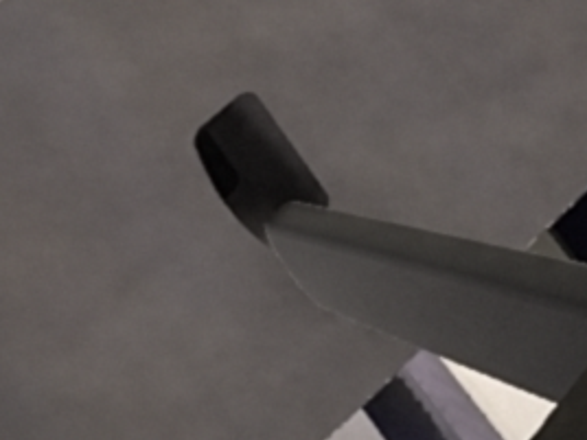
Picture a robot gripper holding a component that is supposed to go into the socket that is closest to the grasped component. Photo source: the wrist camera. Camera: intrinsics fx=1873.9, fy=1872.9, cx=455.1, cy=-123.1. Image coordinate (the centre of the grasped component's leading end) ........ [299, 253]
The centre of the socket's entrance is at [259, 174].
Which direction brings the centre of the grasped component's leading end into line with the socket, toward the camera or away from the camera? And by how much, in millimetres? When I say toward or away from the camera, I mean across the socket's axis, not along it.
5.0 mm away
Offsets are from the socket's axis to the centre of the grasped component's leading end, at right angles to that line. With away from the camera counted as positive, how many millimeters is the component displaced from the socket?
-5.0 mm
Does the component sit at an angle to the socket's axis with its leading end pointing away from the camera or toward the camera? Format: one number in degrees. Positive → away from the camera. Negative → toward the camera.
1
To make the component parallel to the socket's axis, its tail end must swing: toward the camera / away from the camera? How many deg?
1° away
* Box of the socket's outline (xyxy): [194, 93, 329, 249]
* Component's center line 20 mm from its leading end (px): [407, 289]
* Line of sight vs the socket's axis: 23°
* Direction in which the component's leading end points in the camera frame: [-0.45, 0.05, 0.89]
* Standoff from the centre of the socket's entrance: 24.3 mm
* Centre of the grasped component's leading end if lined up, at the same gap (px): [372, 200]
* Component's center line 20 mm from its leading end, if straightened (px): [413, 288]
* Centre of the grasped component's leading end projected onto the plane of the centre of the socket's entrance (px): [192, 219]
